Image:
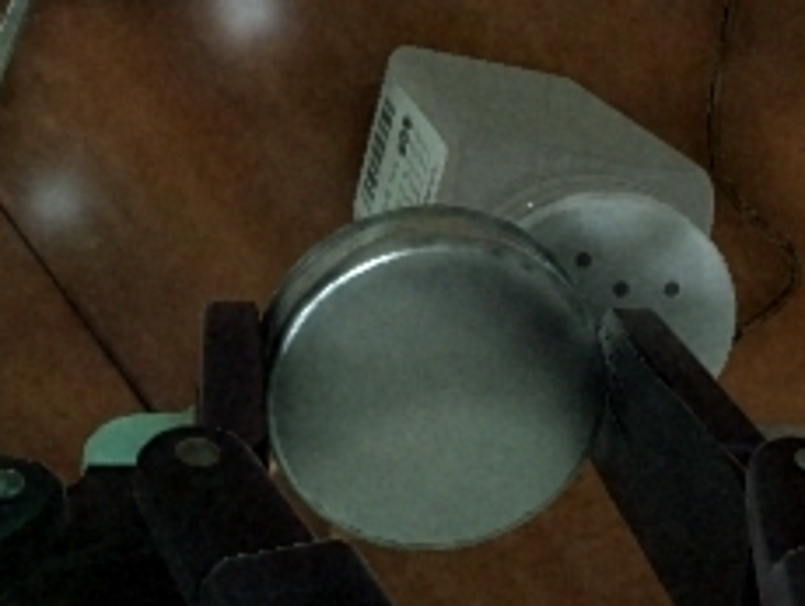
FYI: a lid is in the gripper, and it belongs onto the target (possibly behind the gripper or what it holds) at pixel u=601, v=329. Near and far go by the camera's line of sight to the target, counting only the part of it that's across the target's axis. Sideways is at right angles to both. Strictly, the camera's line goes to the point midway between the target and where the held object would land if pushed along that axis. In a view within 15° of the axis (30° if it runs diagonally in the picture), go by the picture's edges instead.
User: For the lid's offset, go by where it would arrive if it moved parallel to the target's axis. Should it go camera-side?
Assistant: No.

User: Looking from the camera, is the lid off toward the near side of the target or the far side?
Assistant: Near side

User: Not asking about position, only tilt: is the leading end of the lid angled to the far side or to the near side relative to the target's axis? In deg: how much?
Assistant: 1 degree to the near side

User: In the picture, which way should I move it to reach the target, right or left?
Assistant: right

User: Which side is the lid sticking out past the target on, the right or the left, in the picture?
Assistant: left

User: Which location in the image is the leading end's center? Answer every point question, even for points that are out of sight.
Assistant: (421, 364)

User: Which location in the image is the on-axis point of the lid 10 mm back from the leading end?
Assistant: (434, 398)

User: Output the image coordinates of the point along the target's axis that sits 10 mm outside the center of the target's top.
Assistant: (623, 358)

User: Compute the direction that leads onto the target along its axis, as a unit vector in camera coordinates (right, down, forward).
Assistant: [0.00, -0.29, 0.96]

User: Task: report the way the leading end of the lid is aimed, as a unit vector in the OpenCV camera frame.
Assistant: [-0.01, -0.31, 0.95]

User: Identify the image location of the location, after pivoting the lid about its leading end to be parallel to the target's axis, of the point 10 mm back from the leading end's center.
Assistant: (434, 397)

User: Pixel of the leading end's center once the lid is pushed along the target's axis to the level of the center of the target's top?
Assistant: (406, 322)

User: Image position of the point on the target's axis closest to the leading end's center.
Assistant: (633, 372)

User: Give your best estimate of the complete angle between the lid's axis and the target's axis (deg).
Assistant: 1
